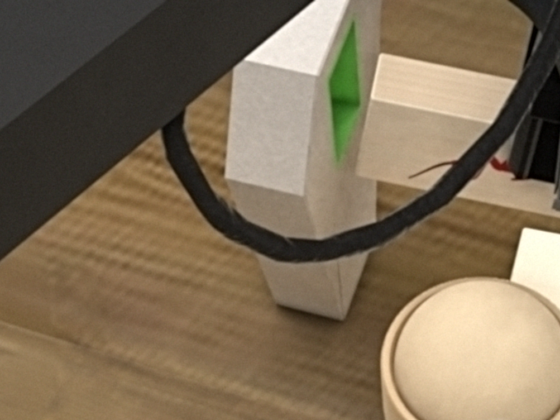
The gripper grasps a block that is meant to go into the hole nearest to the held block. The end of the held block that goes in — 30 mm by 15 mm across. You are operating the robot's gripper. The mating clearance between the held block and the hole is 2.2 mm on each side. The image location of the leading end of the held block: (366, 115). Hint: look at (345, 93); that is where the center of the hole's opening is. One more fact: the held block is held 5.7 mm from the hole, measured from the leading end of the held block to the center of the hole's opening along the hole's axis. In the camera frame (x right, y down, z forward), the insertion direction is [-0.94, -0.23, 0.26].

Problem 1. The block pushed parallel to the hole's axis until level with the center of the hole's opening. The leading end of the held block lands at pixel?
(344, 110)

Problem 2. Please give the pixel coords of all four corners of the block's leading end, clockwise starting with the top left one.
(380, 51), (363, 131), (354, 176), (370, 97)

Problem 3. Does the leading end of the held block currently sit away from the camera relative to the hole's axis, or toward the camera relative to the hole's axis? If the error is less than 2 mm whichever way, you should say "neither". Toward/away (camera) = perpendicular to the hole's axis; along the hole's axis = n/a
Away

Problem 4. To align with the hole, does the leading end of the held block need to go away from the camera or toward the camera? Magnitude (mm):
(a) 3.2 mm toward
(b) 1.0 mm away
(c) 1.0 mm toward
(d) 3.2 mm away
a

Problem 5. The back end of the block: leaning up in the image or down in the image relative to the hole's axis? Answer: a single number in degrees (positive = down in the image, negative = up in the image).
-1

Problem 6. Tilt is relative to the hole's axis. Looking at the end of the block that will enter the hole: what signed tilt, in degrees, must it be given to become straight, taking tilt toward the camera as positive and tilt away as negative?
-12°

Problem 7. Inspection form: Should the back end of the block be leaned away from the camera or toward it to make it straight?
The back end should be leaned 12° toward the camera.

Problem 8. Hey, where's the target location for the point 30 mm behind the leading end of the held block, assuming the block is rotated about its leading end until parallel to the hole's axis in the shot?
(486, 141)

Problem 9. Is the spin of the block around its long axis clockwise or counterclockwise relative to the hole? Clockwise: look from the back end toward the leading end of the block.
Clockwise

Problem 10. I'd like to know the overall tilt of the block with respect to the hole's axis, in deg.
12°
